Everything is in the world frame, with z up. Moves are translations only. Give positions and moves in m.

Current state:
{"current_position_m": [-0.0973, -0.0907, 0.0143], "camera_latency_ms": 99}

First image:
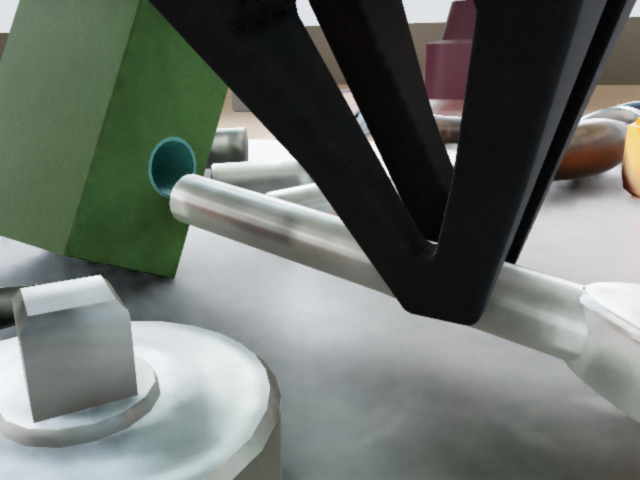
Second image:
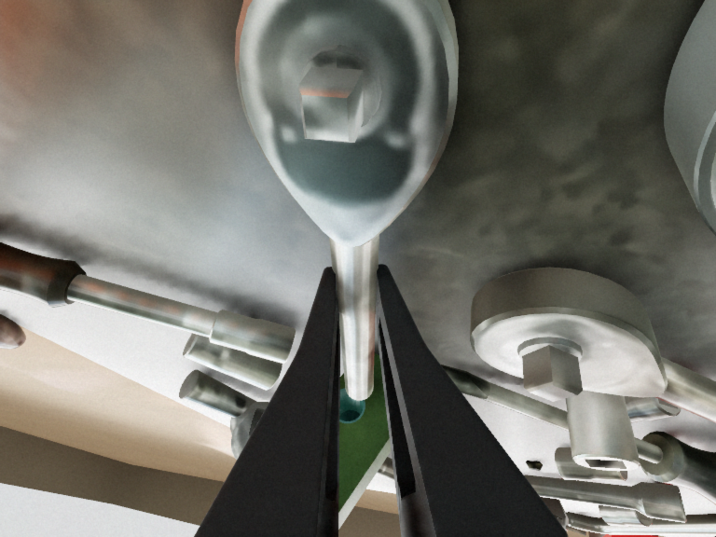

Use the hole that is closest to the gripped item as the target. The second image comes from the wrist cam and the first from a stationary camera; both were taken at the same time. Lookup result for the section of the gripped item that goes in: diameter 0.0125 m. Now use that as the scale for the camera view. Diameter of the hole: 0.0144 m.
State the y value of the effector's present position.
-0.0907 m
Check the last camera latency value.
99 ms
